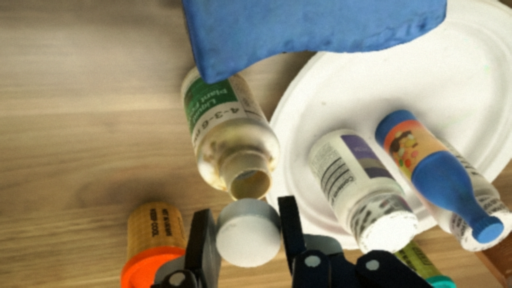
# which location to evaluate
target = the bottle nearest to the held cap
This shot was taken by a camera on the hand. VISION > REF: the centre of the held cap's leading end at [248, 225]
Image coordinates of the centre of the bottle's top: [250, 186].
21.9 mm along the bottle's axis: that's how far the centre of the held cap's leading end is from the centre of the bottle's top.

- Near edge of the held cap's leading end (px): [240, 198]
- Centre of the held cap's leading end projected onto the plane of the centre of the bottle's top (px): [236, 191]
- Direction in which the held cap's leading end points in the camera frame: [-0.02, -0.45, 0.90]
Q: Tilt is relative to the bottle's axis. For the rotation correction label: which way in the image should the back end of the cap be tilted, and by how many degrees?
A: Right, 11°
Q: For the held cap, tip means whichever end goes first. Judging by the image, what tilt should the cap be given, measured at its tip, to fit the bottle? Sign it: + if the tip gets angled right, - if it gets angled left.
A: -11°
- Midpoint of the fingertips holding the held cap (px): [248, 221]
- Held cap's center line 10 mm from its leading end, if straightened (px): [254, 242]
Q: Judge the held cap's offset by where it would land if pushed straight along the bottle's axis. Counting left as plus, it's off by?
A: 7 mm
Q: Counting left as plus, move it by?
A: -7 mm
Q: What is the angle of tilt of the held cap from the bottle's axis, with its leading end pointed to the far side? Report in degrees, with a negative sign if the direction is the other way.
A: 13
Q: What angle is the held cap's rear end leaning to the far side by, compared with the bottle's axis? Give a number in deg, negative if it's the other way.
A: -13
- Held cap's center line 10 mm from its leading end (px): [248, 240]
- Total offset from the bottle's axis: 7 mm
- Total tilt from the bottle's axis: 17°
